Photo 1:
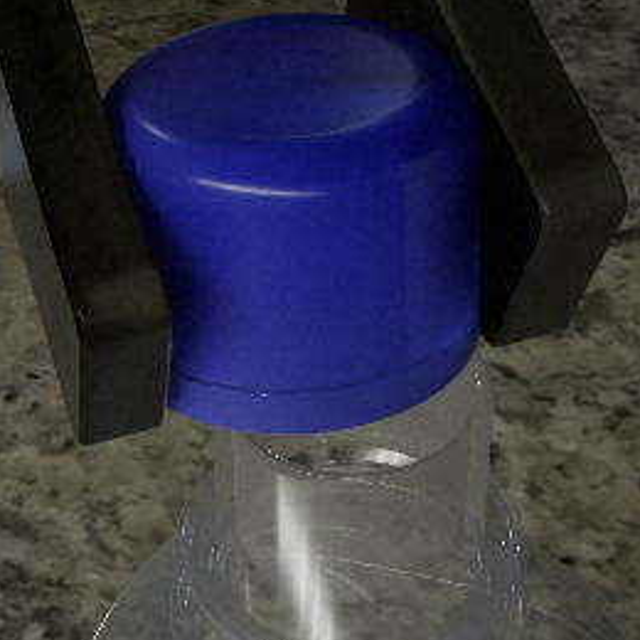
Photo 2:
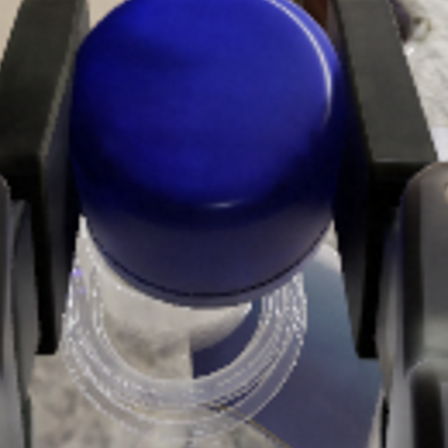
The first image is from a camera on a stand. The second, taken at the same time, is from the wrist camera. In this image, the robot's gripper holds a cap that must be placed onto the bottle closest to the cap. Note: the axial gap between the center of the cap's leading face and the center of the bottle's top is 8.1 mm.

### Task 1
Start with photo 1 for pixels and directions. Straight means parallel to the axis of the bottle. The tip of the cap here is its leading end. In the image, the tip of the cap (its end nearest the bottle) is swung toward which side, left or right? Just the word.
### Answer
right

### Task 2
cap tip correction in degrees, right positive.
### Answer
-2

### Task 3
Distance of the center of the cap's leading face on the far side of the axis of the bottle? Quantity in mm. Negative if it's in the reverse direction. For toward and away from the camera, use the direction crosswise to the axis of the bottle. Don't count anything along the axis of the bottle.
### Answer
-1.4

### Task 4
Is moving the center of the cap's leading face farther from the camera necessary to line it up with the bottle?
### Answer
Yes

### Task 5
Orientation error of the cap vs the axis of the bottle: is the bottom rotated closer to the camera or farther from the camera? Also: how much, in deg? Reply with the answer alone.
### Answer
Closer, 5 deg

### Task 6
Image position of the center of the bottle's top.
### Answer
(351, 388)

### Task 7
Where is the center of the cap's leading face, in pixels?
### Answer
(298, 327)

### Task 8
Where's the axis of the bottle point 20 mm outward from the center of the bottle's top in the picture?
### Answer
(353, 202)

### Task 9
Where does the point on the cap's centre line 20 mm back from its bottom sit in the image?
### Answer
(286, 116)

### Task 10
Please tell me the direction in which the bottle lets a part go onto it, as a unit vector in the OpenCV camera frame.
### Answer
[0.02, 0.78, 0.63]

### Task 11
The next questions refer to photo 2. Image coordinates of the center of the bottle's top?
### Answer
(173, 215)

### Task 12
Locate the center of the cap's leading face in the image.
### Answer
(209, 182)

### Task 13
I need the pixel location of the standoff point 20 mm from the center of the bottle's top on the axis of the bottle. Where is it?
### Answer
(164, 124)

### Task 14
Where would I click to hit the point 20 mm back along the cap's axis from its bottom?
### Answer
(205, 96)

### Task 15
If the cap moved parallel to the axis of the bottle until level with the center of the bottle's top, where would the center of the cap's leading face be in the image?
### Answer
(211, 216)

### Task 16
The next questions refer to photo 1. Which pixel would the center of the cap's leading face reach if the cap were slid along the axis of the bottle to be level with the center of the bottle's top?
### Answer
(299, 399)

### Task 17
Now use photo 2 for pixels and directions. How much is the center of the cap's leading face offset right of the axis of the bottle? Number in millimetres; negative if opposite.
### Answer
4.8

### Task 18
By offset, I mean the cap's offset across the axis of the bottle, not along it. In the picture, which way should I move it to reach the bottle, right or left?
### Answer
left
